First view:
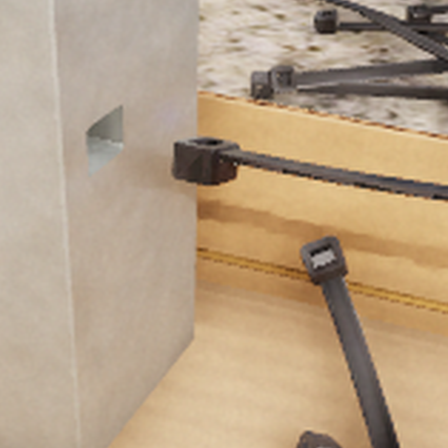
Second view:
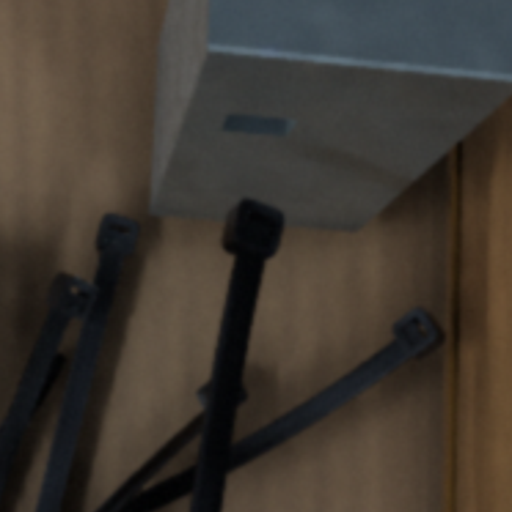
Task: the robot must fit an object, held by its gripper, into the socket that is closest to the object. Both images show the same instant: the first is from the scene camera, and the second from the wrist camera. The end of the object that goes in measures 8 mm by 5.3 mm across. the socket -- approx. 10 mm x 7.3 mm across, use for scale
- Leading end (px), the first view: (180, 155)
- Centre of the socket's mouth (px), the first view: (105, 139)
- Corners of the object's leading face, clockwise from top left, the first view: (168, 141), (193, 133), (192, 169), (168, 178)
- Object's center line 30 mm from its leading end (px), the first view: (391, 183)
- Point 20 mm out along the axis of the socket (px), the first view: (239, 171)
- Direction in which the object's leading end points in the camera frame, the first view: [-0.94, -0.15, 0.29]
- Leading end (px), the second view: (256, 204)
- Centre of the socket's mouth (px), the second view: (258, 125)
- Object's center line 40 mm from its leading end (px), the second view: (241, 476)
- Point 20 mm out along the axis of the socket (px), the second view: (250, 265)
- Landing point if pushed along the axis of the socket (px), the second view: (260, 125)
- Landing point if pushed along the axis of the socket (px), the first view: (106, 138)

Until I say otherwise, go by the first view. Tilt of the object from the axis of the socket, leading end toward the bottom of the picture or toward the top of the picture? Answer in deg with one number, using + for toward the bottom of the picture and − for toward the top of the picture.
5

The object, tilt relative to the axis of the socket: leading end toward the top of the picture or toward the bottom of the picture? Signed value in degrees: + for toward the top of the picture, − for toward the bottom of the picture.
-5

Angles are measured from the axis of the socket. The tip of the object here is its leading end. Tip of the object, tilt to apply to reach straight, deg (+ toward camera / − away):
4°

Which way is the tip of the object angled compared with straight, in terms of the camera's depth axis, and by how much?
Away from the camera, 4°

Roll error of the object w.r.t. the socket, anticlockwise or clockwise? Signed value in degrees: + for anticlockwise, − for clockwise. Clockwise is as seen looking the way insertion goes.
-14

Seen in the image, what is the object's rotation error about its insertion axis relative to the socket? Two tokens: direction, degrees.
clockwise 14

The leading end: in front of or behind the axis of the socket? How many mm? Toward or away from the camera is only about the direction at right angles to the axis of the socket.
Behind, 0.2 mm
